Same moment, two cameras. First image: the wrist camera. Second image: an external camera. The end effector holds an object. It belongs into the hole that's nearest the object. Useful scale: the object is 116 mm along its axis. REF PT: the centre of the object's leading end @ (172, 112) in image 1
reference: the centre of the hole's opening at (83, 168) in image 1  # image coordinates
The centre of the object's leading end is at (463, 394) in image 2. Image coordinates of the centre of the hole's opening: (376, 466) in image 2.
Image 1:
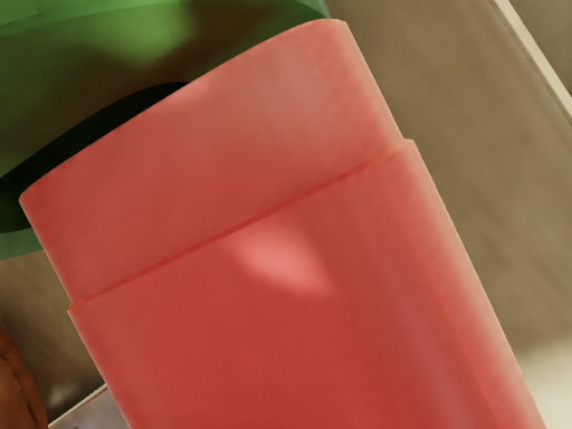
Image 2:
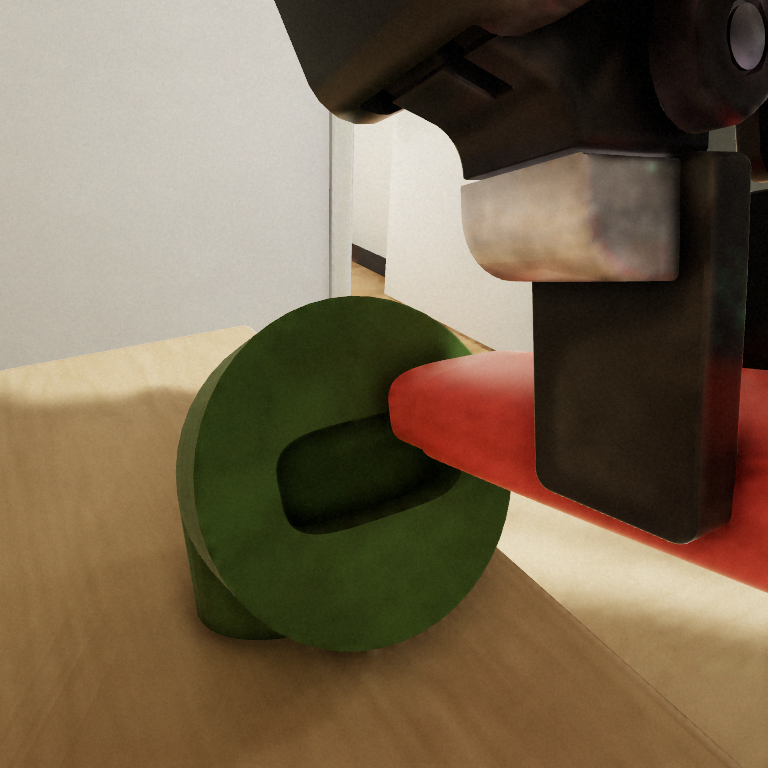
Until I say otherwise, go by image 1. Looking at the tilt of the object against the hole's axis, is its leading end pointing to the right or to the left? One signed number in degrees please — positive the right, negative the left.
-6
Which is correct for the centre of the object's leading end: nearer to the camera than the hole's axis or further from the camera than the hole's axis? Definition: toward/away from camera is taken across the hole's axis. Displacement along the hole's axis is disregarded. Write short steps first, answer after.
Image 1: leading end at (172, 112), hole at (83, 168)
Image 2: leading end at (463, 394), hole at (376, 466)
Let g be the gap along the axis, d the offset away from image 1's camera, and s the offset to the right in image 1
s ≈ 12.2 mm
In image 1 it looks -2.6 mm out along the axis: 0.95 g + 0.32 d - 0.02 s = -2.6
In image 2 it looks -17.8 mm across the axis (down is positive): 0.95 d + 0.33 s = -17.8
Solving: g = 5.3 mm, d = -23.0 mm
Answer: Nearer
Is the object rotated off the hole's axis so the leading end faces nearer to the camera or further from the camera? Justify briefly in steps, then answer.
If it were straight, the object would be seen about 69° from end-on
It's seen about 81° from end-on
Its rear end leans 81 - 69 = 12° further from the camera, so its leading end points nearer to the camera
Answer: Nearer
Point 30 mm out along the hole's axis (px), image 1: (161, 375)
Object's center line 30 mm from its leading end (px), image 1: (298, 361)
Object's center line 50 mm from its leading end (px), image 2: (654, 437)
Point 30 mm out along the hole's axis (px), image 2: (453, 470)
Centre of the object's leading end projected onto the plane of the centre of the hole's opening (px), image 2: (450, 396)
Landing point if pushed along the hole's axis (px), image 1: (154, 68)
